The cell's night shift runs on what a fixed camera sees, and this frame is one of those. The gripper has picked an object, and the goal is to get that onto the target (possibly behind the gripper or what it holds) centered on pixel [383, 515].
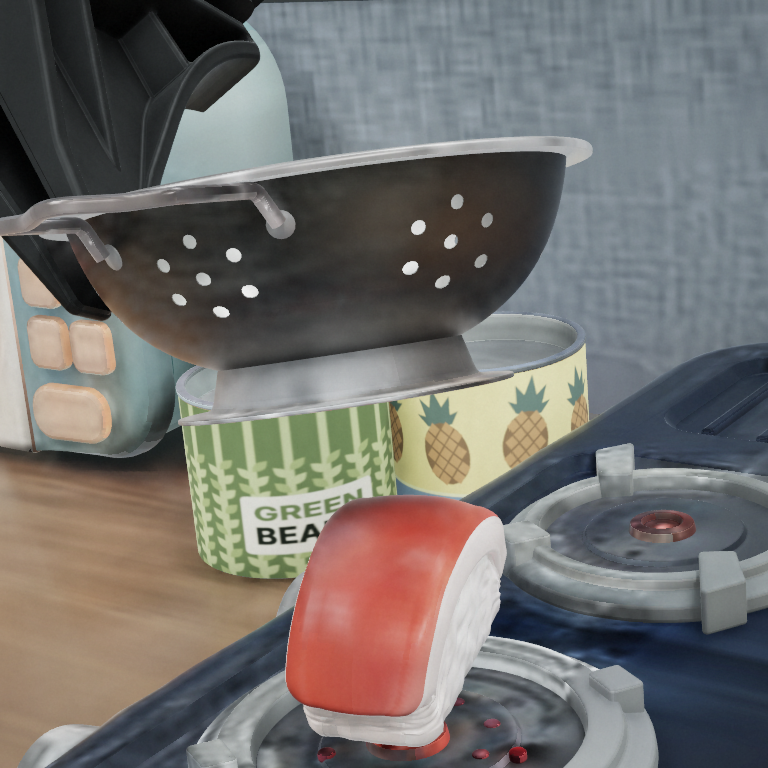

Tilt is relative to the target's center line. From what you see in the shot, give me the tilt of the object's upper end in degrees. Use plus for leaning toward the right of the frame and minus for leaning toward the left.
-3°

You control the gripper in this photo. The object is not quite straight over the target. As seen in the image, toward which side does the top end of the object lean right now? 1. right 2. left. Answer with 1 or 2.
2

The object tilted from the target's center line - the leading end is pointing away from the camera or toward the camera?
toward

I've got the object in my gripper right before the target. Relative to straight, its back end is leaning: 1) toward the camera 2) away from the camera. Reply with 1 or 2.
2

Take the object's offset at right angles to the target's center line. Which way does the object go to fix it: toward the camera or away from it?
Toward the camera, 5.7 mm.
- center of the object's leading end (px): (346, 401)
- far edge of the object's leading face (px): (349, 395)
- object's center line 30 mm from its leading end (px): (321, 235)
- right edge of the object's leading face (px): (513, 376)
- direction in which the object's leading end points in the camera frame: [0.15, 0.99, 0.03]
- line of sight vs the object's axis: 88°
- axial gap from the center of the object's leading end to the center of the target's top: 20.1 mm
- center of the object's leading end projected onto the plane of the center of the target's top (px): (357, 505)
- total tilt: 16°
